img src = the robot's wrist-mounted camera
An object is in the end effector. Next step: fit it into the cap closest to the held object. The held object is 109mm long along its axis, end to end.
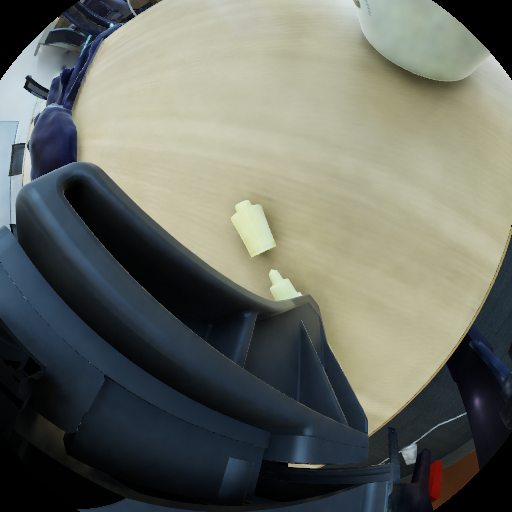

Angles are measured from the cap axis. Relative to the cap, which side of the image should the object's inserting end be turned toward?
Right
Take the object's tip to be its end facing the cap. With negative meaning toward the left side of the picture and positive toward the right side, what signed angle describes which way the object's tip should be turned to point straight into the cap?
+5°
